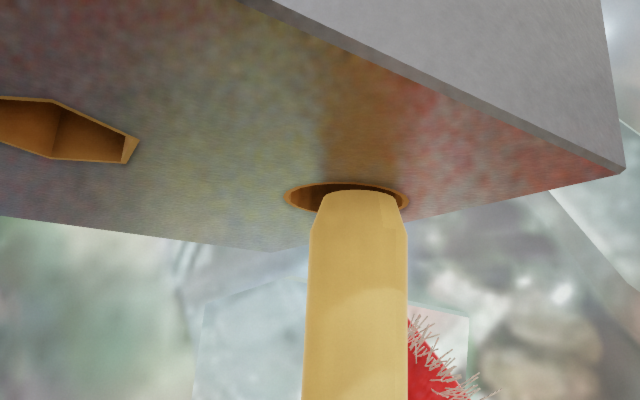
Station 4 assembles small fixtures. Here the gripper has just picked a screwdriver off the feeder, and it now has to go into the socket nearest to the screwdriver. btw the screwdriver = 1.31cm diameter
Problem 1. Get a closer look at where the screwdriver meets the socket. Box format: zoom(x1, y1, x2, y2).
zoom(220, 40, 580, 400)
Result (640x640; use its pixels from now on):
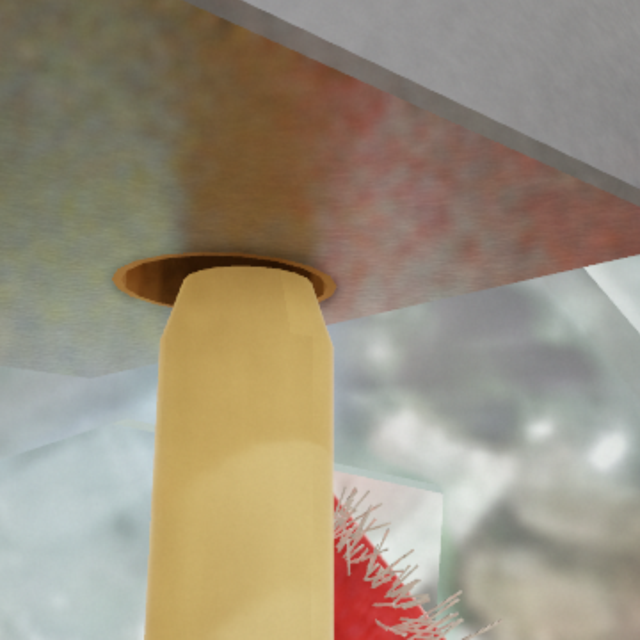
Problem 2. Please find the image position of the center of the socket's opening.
[223, 287]
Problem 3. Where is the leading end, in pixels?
[247, 284]
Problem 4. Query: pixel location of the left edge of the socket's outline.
[121, 283]
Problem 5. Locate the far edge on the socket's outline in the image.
[223, 311]
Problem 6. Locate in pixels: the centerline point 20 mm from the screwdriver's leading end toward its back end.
[240, 554]
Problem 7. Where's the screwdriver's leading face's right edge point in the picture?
[318, 286]
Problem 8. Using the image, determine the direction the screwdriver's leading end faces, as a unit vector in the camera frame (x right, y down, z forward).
[0.05, -0.96, 0.26]
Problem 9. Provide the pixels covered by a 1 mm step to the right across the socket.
11.8
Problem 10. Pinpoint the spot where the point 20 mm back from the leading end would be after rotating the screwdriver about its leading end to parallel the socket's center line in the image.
[240, 554]
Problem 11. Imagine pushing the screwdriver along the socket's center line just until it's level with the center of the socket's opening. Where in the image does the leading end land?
[247, 272]
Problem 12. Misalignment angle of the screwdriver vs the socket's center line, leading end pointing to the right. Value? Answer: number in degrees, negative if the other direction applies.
0
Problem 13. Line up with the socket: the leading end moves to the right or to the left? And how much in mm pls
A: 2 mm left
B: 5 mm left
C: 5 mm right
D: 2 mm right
A
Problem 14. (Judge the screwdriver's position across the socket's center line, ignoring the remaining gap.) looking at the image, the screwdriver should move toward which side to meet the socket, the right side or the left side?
the left side
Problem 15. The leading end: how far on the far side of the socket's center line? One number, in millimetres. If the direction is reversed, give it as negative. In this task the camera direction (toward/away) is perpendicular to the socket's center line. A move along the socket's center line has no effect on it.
-4
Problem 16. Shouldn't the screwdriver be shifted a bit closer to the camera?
No
